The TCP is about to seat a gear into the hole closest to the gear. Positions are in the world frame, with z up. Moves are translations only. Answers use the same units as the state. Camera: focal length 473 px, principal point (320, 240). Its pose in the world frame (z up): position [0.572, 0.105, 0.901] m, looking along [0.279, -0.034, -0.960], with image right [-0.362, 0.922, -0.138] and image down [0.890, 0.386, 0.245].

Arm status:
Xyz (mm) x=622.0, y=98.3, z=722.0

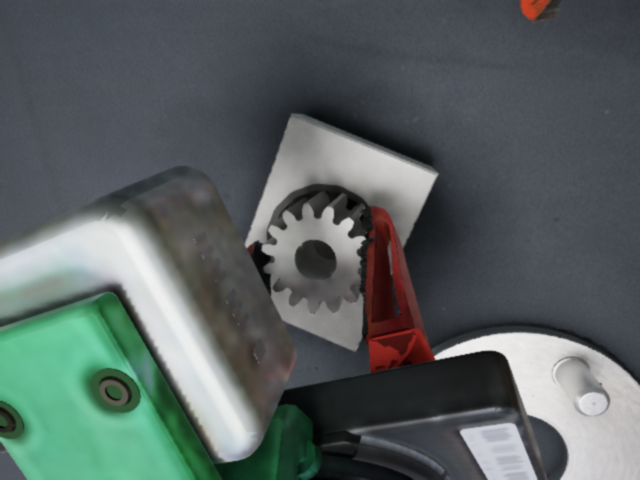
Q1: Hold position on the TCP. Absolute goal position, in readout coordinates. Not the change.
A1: x=622.0, y=98.3, z=722.0
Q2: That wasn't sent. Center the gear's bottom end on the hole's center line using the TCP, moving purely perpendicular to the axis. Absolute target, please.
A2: x=624.6, y=95.5, z=722.0
